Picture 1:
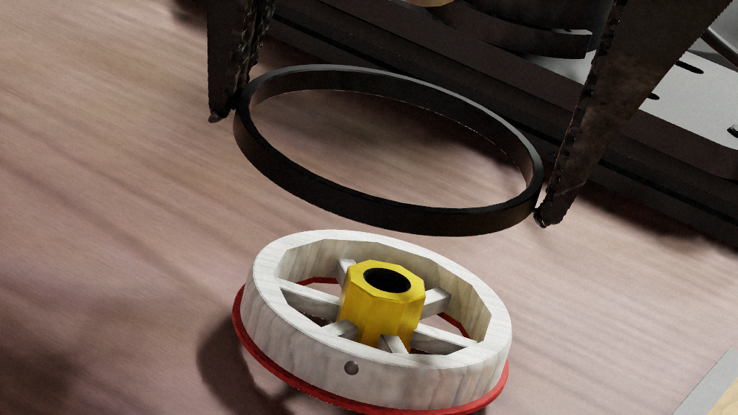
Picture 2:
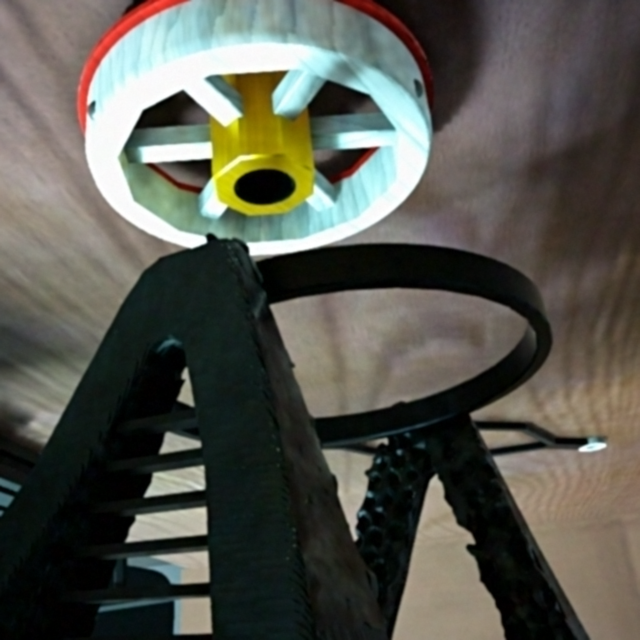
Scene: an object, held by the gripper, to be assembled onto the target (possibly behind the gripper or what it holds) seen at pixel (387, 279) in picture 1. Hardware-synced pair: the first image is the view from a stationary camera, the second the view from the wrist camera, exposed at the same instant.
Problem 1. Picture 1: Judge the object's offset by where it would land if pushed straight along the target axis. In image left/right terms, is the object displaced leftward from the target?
Yes
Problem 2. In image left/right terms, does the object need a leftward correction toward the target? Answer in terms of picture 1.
No
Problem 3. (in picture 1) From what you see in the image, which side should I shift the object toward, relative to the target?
The right
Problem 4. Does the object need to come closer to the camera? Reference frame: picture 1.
No.
